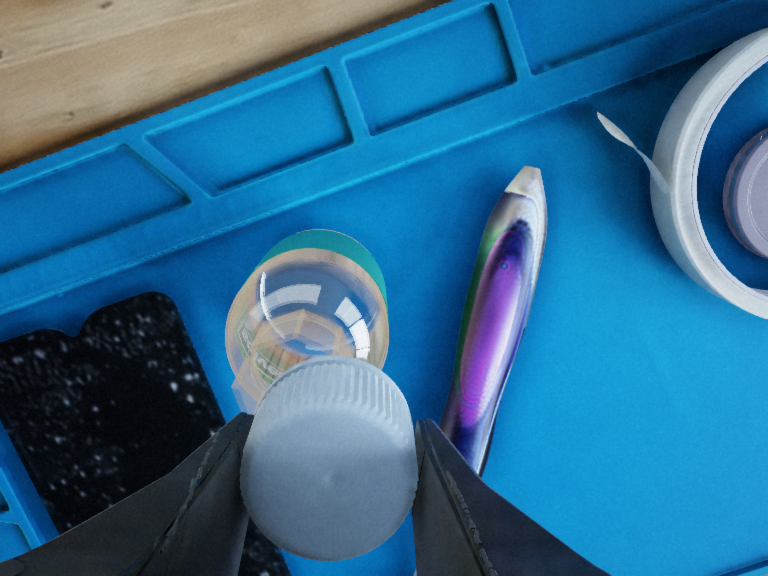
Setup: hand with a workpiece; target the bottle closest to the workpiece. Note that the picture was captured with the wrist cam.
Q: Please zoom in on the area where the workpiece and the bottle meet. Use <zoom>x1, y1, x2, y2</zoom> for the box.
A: <zoom>140, 216, 500, 576</zoom>
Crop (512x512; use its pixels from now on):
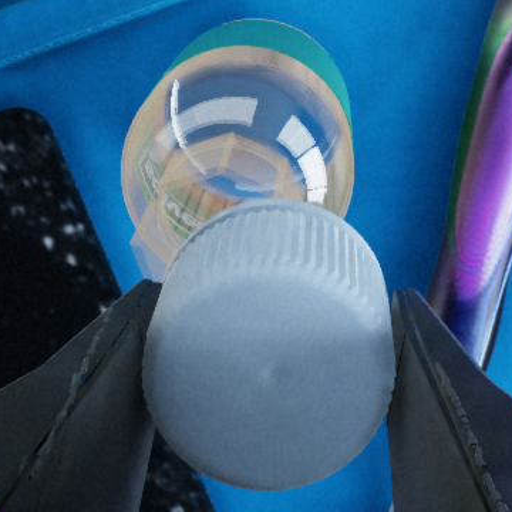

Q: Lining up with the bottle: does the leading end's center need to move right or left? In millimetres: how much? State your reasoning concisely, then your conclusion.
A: Leading end at [276, 304], bottle at [216, 248]
Gap along the axis ≈ 12.9 mm
Pushed straight on, it lands at [279, 270]
Its miss has a component of 66.0 px right
Scale that way ≈ 6.51 px/mm
Offset = 66.0 / 6.51 = 10.1 mm
Answer: Left, 10.1 mm

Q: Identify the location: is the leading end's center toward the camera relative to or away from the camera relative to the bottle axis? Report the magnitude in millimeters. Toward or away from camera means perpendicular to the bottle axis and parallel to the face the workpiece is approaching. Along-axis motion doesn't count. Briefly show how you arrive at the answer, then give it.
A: Leading end at [276, 304], bottle at [216, 248]
Gap along the axis ≈ 12.9 mm
Pushed straight on, it lands at [279, 270]
Its miss has a component of 10.0 px away from the camera
Scale that way ≈ 6.12 px/mm
Offset = 10.0 / 6.12 = 1.6 mm
Answer: Away, 1.6 mm

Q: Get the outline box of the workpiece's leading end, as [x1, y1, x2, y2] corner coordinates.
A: [164, 197, 387, 406]

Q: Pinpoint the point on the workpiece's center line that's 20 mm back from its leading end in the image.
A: [269, 369]

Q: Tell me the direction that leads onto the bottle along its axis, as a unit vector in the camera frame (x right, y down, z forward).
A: [-0.02, -0.22, 0.98]

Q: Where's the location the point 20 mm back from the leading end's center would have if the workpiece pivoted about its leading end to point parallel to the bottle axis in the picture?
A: [268, 369]
